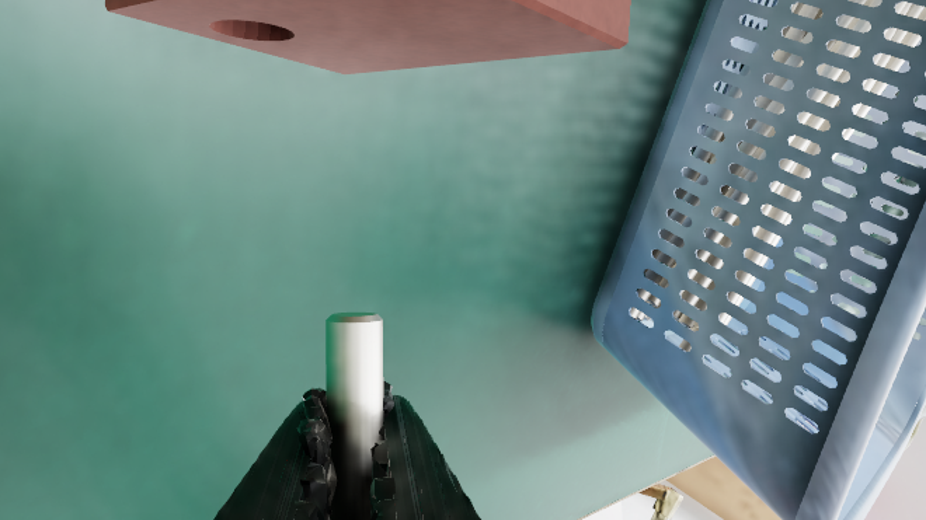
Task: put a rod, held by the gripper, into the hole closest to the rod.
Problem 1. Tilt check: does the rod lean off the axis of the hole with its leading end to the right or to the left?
Left

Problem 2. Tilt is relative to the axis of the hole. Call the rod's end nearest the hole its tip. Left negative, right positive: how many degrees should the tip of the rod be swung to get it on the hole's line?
5°

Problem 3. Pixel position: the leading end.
[354, 314]

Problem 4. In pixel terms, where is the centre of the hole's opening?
[252, 31]

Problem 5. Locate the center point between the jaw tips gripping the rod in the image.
[355, 432]

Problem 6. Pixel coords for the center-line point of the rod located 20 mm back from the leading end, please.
[355, 505]

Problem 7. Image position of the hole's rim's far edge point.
[254, 40]

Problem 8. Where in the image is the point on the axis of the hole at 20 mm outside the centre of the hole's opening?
[236, 220]

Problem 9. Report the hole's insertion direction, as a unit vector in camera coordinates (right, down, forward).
[0.08, -1.00, 0.02]

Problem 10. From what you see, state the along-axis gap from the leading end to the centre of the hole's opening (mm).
29 mm

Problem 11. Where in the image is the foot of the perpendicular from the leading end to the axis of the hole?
[229, 305]

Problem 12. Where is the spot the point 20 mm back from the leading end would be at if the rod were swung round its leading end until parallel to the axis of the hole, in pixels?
[339, 504]

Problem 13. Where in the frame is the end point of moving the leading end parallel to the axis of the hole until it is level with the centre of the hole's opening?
[375, 42]
